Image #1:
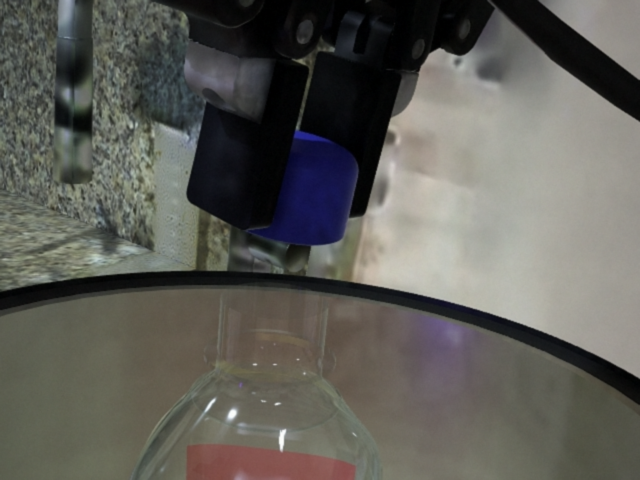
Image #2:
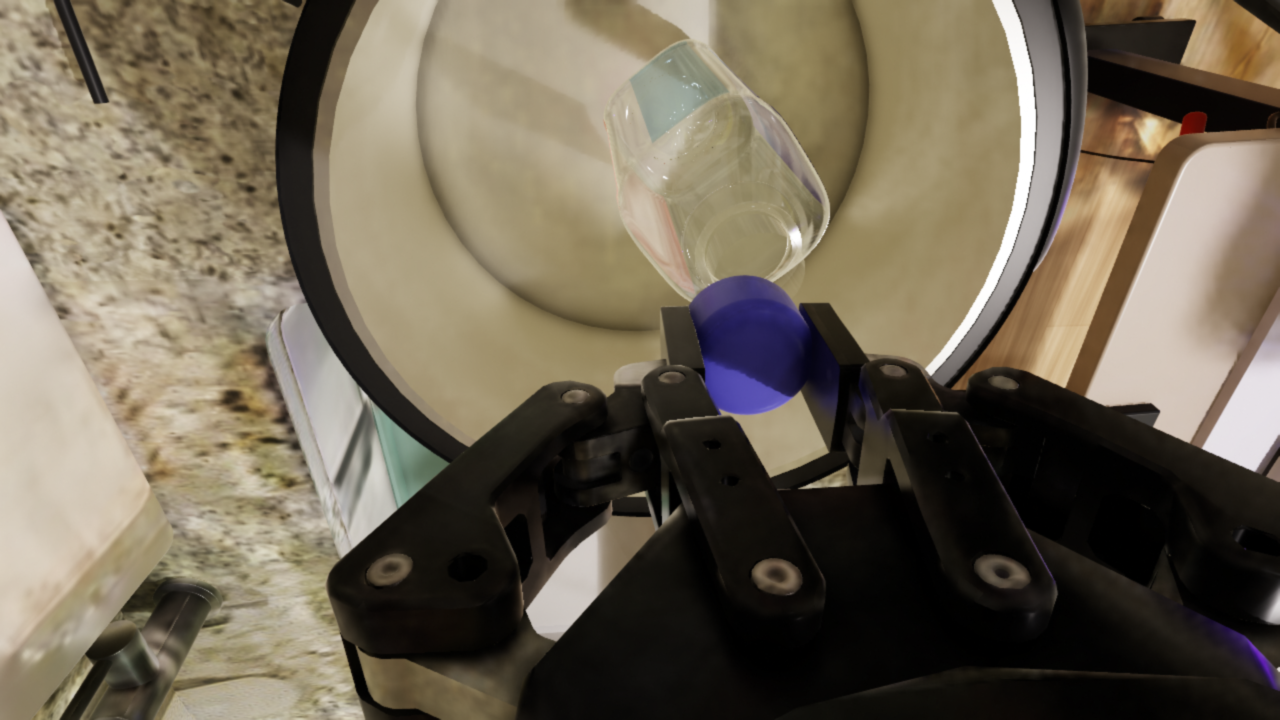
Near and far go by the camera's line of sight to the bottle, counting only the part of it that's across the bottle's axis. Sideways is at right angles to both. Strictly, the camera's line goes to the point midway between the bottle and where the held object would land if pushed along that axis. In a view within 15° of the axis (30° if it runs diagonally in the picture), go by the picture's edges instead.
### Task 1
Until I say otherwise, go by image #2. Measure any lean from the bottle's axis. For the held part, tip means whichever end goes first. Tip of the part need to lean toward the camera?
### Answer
Yes

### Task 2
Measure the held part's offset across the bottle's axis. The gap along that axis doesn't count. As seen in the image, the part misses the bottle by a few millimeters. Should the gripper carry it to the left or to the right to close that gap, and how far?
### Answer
To the right, 11.1 mm

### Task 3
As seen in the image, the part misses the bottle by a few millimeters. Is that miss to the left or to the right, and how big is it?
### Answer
To the left, 11.1 mm

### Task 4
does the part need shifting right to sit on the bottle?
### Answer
yes

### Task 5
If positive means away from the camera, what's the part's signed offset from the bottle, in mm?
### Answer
+3.2 mm
